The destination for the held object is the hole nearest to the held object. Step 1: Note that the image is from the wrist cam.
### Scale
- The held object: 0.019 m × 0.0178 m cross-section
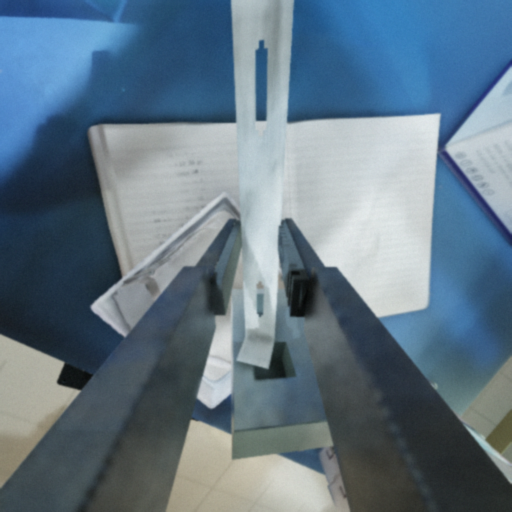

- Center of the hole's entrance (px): (271, 358)
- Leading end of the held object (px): (256, 351)
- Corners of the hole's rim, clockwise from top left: (250, 343), (286, 341), (296, 376), (254, 380)
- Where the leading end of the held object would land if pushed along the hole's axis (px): (255, 353)
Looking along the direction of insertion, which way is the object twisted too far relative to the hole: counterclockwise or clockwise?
clockwise
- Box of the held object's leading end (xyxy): [236, 335, 274, 368]
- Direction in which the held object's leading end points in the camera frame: [0.01, 0.89, 0.45]
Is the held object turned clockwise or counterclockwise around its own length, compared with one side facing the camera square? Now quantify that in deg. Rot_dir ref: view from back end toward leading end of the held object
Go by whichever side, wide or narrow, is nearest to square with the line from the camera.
Clockwise, 16 degrees
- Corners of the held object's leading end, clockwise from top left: (246, 335), (274, 342), (268, 368), (236, 360)
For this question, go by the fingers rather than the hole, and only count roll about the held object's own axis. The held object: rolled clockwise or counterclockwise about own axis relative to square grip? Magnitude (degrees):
Clockwise, 14 degrees
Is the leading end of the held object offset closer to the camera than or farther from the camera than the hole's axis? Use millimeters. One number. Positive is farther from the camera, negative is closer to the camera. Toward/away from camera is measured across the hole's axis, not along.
1.2
